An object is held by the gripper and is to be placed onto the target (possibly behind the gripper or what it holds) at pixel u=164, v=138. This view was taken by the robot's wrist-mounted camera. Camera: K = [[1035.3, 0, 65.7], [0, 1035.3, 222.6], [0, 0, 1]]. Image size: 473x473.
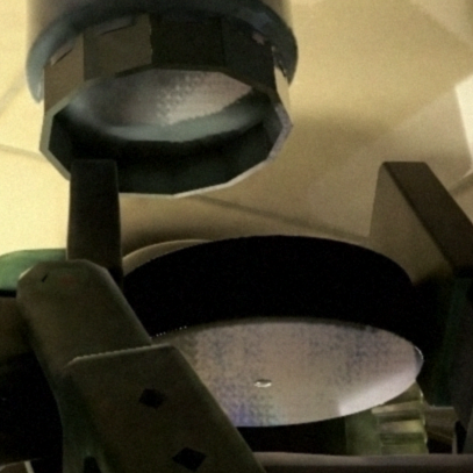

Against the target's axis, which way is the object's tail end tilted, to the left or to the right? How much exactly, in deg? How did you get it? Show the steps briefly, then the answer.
Leading end at [256, 302]
10 mm back along its center line: [261, 366]
If it were straight, that would be at [263, 367]
The difference has a component of 1.6 px to the left
At about 7.08 px/mm, that's 1.6 / 7.08 = 0.2 mm
Its tail end leans asin(0.2 / 10) = 1° that way, so its leading end points to the right
=> left, 1 degree
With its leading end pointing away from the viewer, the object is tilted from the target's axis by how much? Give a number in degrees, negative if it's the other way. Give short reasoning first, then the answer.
Leading end at [256, 302]
10 mm back along its center line: [261, 366]
If it were straight, that would be at [263, 367]
The difference has a component of 0.3 px toward the viewer
At about 2.35 px/mm, that's 0.3 / 2.35 = 0.1 mm
Its tail end leans asin(0.1 / 10) = 1° that way, so its leading end points away from the viewer
=> 1
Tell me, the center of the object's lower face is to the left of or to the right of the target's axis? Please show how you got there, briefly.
Leading end at [256, 302], target at [164, 138]
Gap along the axis ≈ 23.7 mm
Pushed straight on, it lands at [242, 165]
Its miss has a component of 75.7 px to the right
Scale that way ≈ 6.51 px/mm
Offset = 75.7 / 6.51 = 11.6 mm
=> right
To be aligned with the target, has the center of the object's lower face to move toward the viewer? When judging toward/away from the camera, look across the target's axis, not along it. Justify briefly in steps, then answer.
Leading end at [256, 302], target at [164, 138]
Gap along the axis ≈ 23.7 mm
Pushed straight on, it lands at [242, 165]
Its miss has a component of 34.0 px away from the viewer
Scale that way ≈ 3.35 px/mm
Offset = 34.0 / 3.35 = 10.1 mm
=> yes
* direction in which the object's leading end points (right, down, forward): [0.02, -0.88, 0.47]
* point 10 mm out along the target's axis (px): [167, 195]
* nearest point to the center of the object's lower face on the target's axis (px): [173, 280]
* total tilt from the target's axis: 2 degrees
